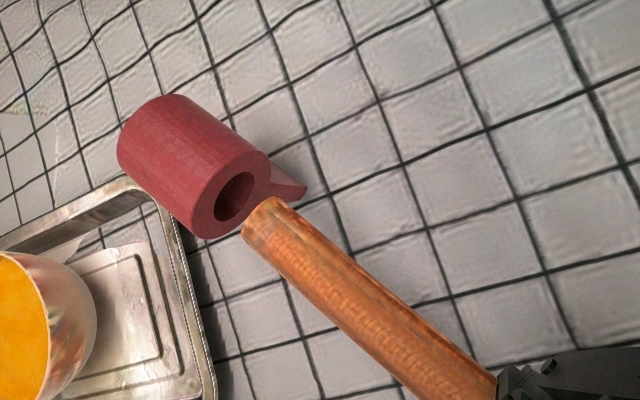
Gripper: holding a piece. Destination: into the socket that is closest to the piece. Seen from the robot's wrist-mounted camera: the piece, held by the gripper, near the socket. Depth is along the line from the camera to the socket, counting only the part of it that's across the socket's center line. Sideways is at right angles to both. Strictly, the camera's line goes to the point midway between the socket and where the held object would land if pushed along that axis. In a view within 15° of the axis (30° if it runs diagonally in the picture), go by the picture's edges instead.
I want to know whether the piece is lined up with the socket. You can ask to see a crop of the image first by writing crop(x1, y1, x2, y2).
crop(170, 160, 410, 400)
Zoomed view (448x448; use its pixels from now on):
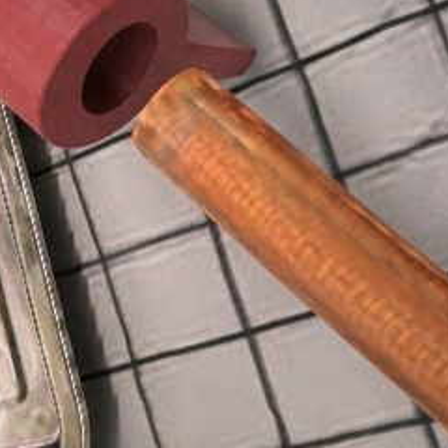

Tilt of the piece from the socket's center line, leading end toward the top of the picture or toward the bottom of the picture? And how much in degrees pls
1° up

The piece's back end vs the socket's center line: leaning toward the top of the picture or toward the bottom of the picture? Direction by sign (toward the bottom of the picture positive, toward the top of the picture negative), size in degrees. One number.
+1

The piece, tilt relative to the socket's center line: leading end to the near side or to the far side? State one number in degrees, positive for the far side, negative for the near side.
-6

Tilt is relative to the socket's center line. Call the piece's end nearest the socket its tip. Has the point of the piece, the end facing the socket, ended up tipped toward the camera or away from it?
Toward the camera

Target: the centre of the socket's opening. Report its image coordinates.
(120, 69)

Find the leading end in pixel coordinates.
(164, 105)

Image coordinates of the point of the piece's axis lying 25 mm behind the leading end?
(241, 171)

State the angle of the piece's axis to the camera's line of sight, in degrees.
71

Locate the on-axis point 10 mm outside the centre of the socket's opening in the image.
(148, 92)

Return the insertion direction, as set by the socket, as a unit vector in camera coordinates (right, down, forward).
[-0.75, -0.56, 0.35]

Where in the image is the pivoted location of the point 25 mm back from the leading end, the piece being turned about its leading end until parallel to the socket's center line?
(240, 167)

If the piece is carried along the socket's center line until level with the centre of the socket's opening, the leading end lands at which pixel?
(120, 69)
